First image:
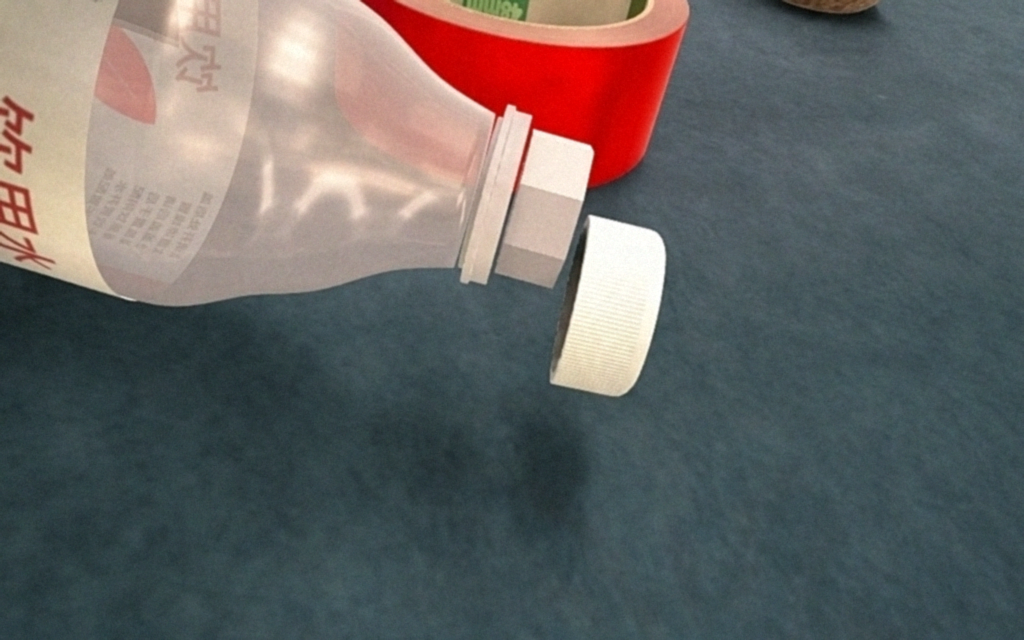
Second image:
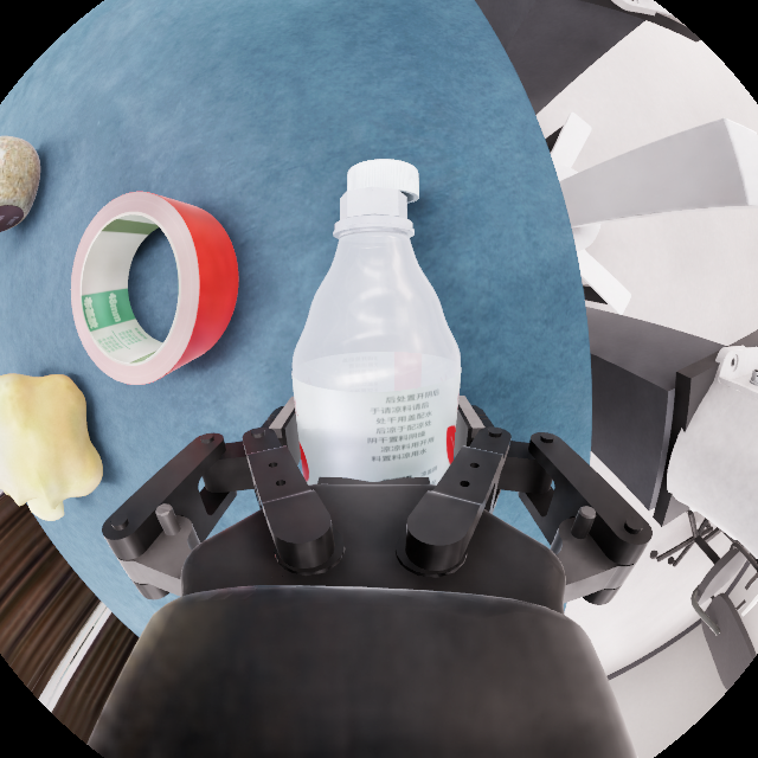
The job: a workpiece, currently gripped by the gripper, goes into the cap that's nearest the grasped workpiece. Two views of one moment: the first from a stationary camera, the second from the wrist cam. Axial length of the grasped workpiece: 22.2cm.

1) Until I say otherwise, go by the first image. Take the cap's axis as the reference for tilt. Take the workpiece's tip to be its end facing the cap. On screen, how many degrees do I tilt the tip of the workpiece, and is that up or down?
3°, up

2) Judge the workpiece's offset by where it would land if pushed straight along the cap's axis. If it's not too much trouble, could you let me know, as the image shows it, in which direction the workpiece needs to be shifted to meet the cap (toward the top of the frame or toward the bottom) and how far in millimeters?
Toward the bottom of the frame, 14.7 mm

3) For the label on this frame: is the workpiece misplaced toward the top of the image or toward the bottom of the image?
Top

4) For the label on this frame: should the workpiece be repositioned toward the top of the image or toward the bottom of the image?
Bottom

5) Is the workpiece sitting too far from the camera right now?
No

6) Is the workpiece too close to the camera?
Yes.

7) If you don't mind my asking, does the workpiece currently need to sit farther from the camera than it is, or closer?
farther

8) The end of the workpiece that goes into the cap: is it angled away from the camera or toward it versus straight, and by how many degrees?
Away from the camera, 2°

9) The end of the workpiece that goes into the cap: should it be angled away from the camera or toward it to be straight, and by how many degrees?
Toward the camera, 2°

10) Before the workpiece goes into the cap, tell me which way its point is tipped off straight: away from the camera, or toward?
Away
